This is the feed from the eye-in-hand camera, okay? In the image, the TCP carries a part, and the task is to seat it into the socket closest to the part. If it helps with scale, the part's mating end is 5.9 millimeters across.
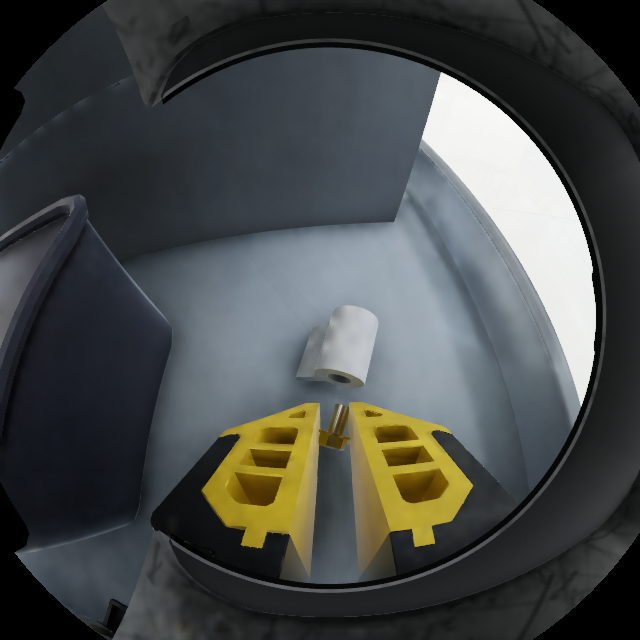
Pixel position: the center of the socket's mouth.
(339, 378)
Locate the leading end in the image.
(342, 405)
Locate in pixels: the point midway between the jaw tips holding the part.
(334, 413)
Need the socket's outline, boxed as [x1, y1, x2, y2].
[327, 373, 351, 383]
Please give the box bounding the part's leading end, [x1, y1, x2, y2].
[335, 403, 350, 408]
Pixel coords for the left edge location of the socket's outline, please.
(327, 375)
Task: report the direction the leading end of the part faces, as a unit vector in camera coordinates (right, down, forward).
[0.28, -0.88, 0.37]
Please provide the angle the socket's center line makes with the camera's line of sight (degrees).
73.9 degrees
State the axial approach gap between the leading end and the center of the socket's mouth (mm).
9.6 mm
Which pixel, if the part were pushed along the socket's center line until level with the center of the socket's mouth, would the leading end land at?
(349, 382)
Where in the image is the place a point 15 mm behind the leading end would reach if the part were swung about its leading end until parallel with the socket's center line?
(332, 443)
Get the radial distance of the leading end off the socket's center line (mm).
4.5 mm
